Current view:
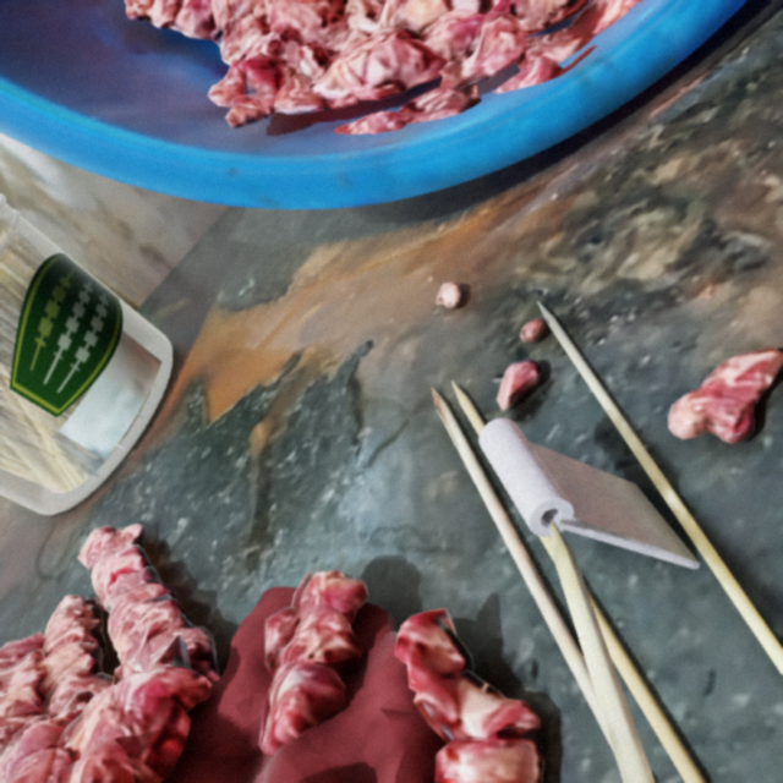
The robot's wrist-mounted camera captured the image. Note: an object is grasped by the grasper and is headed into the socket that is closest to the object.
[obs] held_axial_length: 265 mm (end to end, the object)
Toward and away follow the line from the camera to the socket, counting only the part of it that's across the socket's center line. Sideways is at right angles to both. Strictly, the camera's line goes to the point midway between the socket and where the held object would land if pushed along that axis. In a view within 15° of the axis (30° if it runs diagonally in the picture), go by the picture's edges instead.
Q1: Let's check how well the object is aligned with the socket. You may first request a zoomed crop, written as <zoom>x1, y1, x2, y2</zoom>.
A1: <zoom>510, 460, 640, 590</zoom>
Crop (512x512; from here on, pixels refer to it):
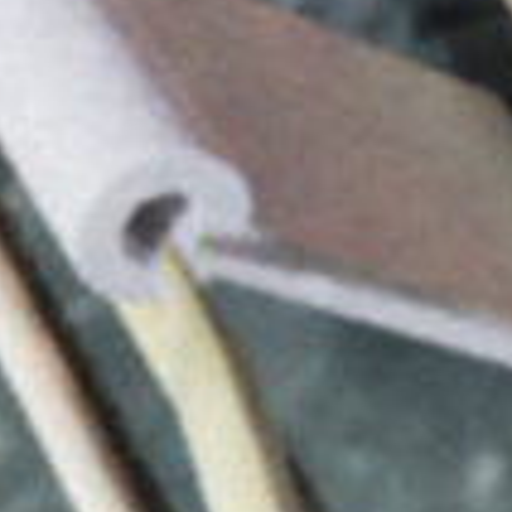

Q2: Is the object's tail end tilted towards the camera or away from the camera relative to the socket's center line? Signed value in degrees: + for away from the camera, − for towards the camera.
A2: -14

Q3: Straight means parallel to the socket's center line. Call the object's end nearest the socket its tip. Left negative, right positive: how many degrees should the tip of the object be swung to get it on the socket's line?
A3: -7°

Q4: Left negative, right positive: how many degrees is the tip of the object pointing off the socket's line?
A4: 7°
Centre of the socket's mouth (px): (163, 229)
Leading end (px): (166, 242)
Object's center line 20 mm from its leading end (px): (226, 422)
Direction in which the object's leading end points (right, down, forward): [-0.01, -0.37, 0.93]
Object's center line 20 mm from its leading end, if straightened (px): (303, 456)
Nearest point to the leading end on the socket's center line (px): (170, 241)
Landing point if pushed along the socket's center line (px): (158, 230)
